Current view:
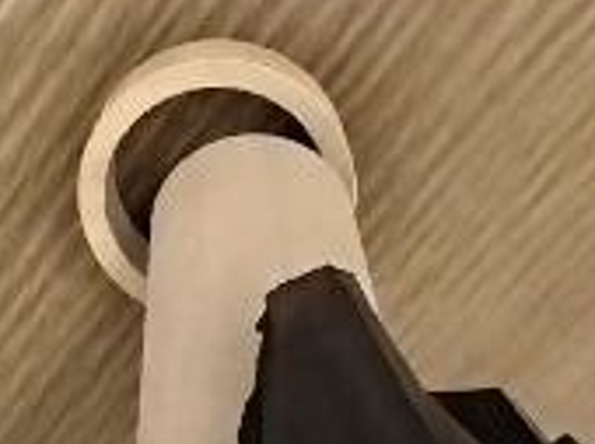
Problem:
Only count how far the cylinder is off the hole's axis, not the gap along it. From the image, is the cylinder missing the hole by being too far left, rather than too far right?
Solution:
No
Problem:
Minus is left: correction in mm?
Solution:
-5.2 mm
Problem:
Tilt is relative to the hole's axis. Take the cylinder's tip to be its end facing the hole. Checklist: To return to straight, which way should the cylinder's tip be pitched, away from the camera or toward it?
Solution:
The tip should be pitched 9° away from the camera.
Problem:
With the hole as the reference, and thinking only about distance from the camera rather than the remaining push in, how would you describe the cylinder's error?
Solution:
Further from the camera than the target
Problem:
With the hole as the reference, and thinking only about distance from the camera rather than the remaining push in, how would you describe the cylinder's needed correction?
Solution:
Closer to the camera
